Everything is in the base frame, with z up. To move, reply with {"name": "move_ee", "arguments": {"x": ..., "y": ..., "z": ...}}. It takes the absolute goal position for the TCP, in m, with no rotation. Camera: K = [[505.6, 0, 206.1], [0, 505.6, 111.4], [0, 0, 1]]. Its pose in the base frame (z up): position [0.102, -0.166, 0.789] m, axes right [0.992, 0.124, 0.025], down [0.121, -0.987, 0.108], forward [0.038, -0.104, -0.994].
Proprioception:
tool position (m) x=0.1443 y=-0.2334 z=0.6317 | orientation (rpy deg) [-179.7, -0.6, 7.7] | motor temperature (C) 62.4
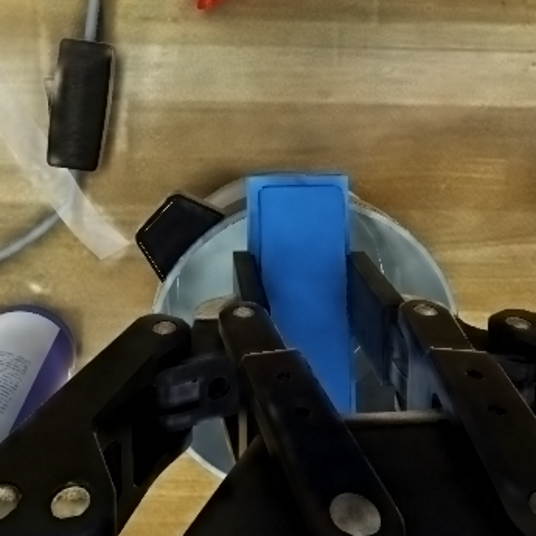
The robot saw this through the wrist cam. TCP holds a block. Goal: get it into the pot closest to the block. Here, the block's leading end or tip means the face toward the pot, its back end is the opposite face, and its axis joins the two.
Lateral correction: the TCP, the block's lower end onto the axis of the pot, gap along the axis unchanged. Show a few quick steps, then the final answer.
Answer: Now at x=0.1443 y=-0.2334 z=0.6317
Move by x=0.0129 y=-0.0275 z=0.0000
x: 0.1443 + 0.0129 = 0.1572
y: -0.2334 - 0.0275 = -0.2609
z: 0.6317 + 0.0000 = 0.6317
Answer: {"name": "move_ee", "arguments": {"x": 0.1572, "y": -0.2609, "z": 0.6317}}
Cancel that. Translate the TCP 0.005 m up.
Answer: {"name": "move_ee", "arguments": {"x": 0.1443, "y": -0.2334, "z": 0.6367}}
